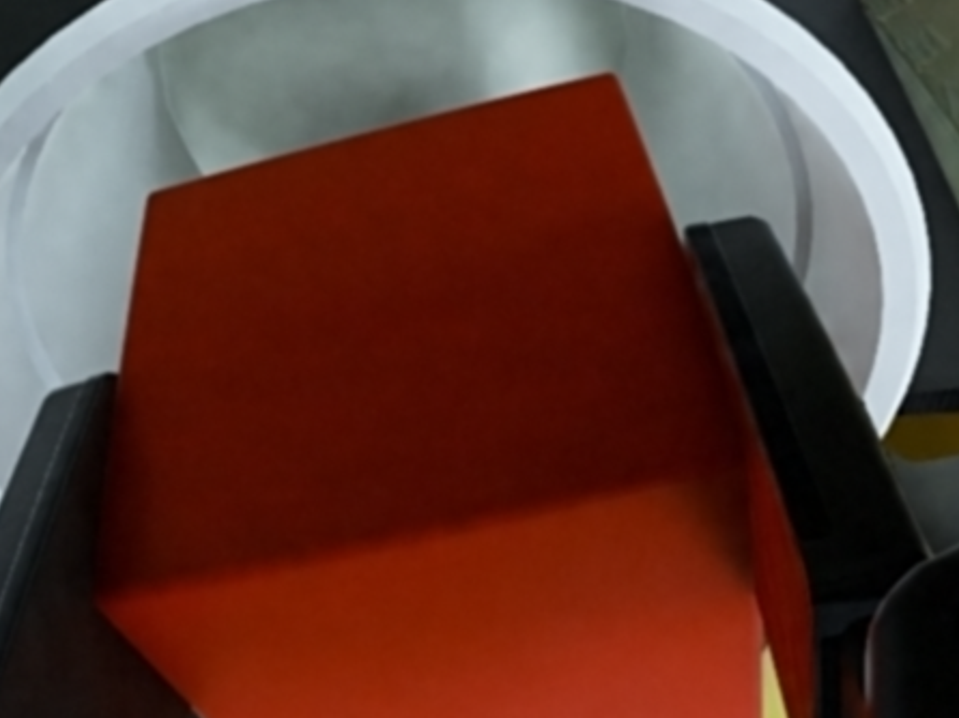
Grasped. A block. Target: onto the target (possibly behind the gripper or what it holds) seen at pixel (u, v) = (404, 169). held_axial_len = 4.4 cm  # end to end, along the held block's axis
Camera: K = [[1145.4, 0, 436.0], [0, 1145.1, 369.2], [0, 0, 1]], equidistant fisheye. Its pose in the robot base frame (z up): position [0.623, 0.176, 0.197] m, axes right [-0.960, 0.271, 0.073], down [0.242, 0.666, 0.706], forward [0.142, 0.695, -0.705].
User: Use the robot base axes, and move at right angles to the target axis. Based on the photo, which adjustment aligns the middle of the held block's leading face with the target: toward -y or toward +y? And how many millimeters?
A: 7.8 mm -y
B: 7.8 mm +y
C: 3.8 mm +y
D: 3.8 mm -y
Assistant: C
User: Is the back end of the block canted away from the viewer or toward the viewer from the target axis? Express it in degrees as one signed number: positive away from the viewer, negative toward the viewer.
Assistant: 1
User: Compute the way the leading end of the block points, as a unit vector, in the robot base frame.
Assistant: [0.00, -0.03, -1.00]
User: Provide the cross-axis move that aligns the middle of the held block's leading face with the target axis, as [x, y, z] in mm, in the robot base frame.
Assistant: [2.7, 3.8, 0.0]
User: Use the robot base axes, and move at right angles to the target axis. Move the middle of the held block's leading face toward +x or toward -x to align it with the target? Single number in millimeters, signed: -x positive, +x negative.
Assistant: -2.7
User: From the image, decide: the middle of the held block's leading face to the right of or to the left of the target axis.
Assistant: Right
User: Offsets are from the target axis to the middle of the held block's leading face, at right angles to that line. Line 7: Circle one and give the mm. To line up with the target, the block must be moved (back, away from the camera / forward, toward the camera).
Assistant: Back, away from the camera, 4.2 mm
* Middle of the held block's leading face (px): (433, 298)
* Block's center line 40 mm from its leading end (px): (476, 649)
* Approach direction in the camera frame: [-0.07, -0.71, 0.70]
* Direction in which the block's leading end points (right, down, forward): [-0.08, -0.72, 0.69]
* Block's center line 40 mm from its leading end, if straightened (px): (471, 643)
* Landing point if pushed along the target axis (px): (416, 138)
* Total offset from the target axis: 4.6 mm
